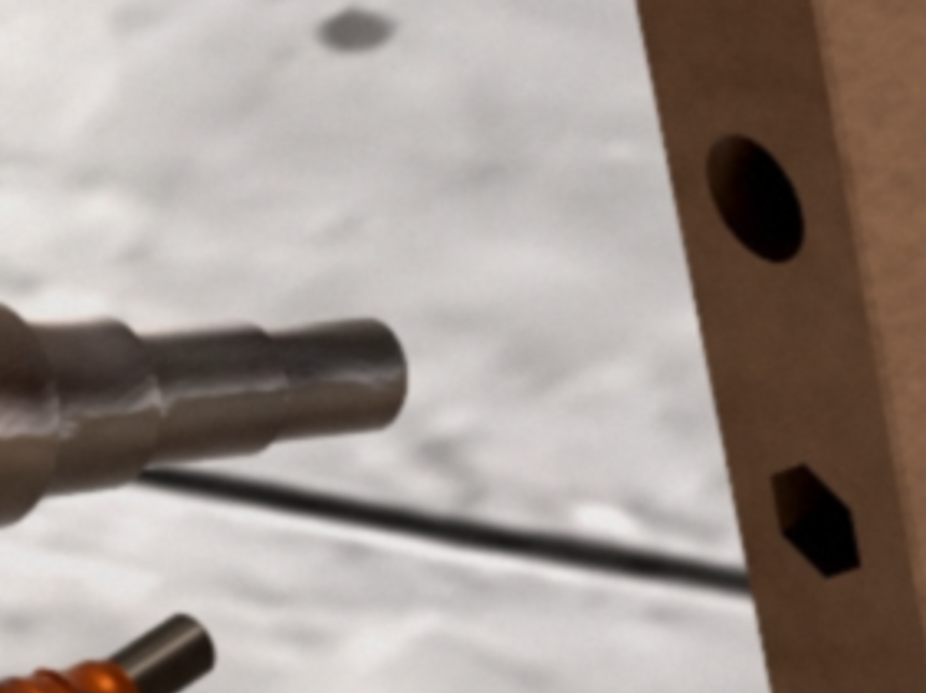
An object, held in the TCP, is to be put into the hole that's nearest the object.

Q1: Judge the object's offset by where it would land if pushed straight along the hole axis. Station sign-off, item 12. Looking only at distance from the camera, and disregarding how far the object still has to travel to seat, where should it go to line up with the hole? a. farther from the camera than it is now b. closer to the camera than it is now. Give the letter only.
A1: a
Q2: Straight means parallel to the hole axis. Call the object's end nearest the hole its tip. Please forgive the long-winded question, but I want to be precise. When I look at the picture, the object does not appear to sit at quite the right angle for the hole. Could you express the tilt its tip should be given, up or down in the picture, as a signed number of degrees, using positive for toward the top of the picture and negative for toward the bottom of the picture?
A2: +17°
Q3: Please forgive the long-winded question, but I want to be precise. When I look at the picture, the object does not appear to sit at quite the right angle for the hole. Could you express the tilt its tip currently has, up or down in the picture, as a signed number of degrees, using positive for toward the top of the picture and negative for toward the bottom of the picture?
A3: -17°
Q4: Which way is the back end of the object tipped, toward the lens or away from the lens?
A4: Toward the lens
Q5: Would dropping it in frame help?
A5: Yes
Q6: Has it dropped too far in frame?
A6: No
